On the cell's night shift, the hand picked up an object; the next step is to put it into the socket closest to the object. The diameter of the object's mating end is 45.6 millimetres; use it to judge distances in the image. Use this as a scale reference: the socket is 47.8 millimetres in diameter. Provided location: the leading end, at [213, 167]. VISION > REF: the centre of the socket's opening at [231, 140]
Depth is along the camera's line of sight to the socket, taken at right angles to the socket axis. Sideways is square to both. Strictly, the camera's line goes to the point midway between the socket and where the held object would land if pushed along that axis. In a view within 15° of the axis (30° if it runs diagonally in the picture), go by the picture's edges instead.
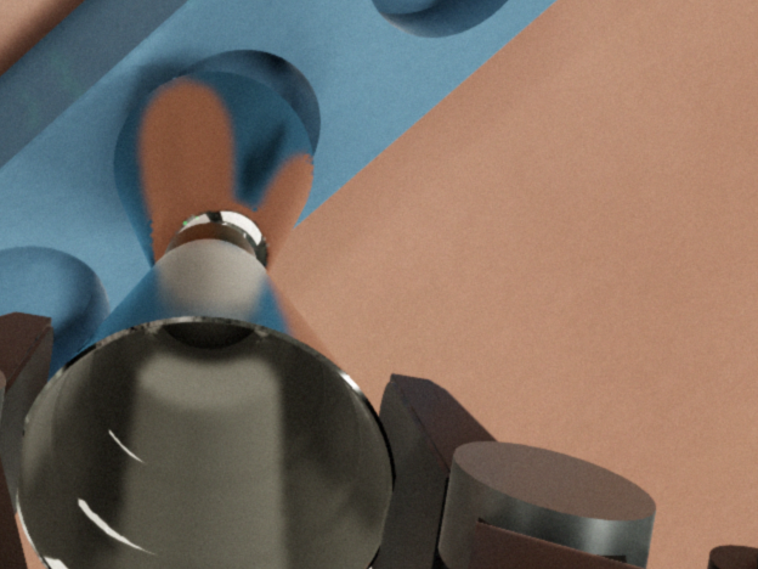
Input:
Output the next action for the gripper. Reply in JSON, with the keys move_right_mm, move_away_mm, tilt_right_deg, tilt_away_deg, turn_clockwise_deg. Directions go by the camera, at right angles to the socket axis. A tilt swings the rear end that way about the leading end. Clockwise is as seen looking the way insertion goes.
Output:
{"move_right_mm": 7.4, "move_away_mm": 8.5, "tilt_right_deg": 11, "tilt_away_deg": 19, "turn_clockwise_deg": 0}
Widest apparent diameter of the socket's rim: 194 px
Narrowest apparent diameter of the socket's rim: 161 px
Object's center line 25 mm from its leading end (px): [211, 208]
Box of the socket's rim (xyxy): [138, 49, 320, 224]
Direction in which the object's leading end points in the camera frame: [0.06, -0.28, 0.96]
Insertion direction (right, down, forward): [-0.29, -0.41, 0.87]
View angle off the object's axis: 20°
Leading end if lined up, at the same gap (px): [256, 172]
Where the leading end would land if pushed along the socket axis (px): [189, 134]
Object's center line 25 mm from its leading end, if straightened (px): [252, 222]
